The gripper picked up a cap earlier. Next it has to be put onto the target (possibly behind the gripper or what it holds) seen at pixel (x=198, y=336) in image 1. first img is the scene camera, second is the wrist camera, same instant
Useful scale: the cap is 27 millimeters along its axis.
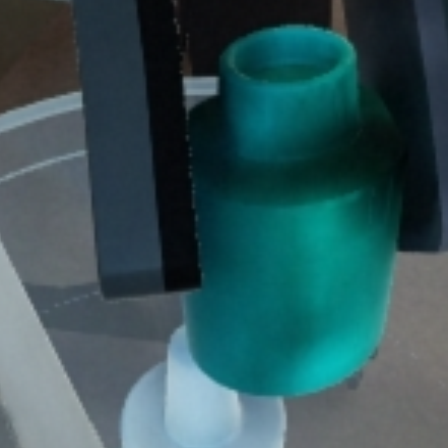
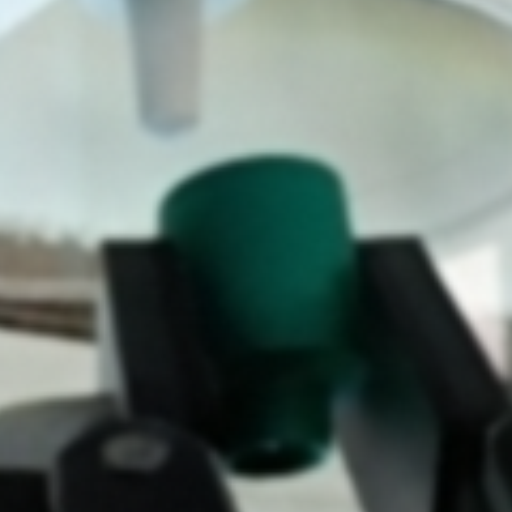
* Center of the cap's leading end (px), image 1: [286, 328]
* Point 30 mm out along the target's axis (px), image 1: [179, 96]
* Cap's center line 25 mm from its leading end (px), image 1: [287, 80]
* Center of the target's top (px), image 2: [170, 137]
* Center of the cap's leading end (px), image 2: [249, 196]
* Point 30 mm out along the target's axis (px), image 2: [181, 452]
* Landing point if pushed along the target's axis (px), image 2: [247, 150]
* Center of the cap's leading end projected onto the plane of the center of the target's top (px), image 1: [284, 356]

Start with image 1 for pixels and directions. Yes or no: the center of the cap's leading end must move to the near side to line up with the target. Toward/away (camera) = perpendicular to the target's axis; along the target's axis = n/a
No

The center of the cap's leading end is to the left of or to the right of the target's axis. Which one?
Right

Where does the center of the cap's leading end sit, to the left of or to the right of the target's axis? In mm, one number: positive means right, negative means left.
8.1

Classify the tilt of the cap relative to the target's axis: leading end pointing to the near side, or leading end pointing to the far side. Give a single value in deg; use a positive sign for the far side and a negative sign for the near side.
-11

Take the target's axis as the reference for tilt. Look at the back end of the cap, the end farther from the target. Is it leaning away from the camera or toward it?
Away

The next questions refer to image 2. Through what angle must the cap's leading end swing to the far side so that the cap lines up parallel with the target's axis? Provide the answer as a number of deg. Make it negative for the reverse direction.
-10

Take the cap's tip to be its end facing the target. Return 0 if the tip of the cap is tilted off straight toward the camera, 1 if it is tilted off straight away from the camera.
1
